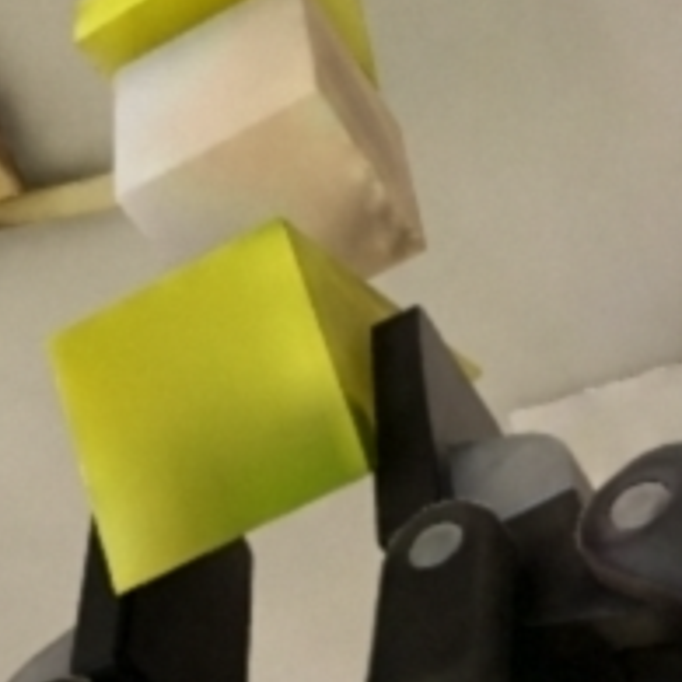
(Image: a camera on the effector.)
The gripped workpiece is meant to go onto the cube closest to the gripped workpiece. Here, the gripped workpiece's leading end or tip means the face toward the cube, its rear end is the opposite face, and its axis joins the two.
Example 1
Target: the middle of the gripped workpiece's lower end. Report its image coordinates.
(288, 356)
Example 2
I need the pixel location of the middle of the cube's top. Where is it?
(275, 226)
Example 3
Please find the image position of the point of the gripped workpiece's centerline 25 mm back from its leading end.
(352, 547)
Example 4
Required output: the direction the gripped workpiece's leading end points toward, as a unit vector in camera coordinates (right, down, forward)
[-0.32, -0.88, 0.35]
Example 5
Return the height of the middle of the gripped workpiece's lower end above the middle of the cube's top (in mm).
17 mm
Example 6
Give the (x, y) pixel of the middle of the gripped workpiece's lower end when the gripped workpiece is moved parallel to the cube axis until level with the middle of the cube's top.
(278, 270)
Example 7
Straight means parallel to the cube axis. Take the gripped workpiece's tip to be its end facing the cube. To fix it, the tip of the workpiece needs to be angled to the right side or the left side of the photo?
It needs to be angled to the right side.
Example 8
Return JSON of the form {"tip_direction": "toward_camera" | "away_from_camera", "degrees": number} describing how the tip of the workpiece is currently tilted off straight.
{"tip_direction": "toward_camera", "degrees": 24.3}
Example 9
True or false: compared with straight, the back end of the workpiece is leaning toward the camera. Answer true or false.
false
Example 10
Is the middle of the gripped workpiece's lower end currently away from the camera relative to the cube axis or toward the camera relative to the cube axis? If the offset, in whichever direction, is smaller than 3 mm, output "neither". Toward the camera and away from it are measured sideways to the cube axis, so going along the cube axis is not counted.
away
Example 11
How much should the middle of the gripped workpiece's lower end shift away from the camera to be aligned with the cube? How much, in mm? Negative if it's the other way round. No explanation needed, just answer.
-7
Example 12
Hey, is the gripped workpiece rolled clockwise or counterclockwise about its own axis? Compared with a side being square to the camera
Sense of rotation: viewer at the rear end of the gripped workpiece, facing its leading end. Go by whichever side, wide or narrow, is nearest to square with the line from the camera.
counterclockwise
